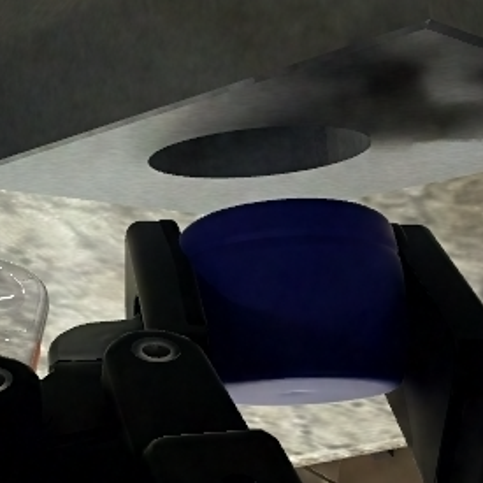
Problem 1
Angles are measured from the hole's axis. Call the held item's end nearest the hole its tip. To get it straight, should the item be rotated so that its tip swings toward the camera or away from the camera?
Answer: Toward the camera

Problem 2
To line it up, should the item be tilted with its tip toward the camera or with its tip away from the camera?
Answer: Tilt it 7° with its tip toward the camera.

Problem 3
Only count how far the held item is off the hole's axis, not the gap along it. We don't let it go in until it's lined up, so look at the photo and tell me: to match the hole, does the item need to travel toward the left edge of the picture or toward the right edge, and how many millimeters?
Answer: Toward the left edge, 2.4 mm

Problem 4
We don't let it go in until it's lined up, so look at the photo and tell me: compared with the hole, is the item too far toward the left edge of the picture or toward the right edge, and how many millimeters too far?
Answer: Toward the right edge, 2.4 mm
